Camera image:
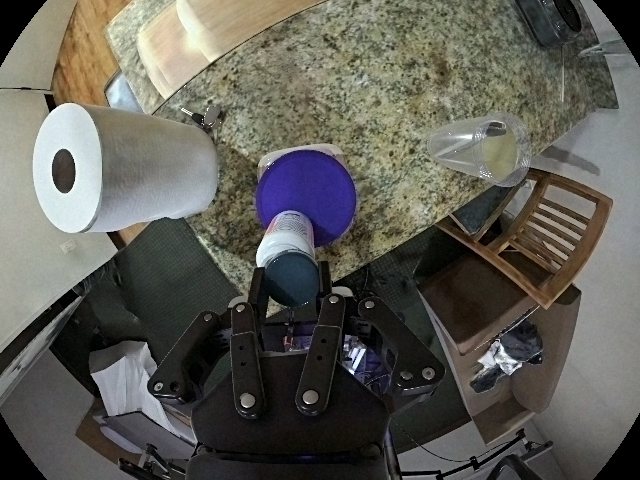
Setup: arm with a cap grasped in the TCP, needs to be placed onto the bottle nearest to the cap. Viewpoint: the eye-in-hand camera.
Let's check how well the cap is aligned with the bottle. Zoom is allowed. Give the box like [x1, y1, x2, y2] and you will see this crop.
[240, 190, 370, 320]
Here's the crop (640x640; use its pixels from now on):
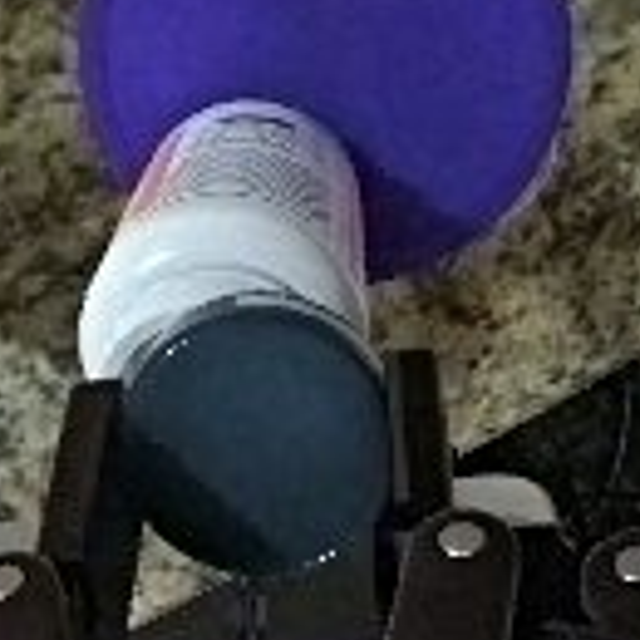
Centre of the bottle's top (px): (210, 413)
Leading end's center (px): (264, 419)
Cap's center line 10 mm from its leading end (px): (258, 444)
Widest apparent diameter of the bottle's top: 235 px
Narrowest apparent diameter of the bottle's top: 204 px
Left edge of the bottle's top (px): (94, 395)
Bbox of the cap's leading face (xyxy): [132, 290, 397, 540]
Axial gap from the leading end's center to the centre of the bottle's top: 10.1 mm
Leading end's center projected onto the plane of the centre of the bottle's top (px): (267, 388)
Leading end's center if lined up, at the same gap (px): (204, 446)
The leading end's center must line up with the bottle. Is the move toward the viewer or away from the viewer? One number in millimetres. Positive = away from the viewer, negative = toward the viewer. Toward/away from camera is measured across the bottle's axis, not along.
+5.8
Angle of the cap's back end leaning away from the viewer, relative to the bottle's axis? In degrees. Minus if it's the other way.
-8
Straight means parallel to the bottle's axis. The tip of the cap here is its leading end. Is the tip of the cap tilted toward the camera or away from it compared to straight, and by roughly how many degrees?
Away from the camera, 8°
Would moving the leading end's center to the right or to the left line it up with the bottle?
Left
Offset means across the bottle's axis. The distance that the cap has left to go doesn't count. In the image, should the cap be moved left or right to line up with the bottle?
Left
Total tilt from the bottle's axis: 9°
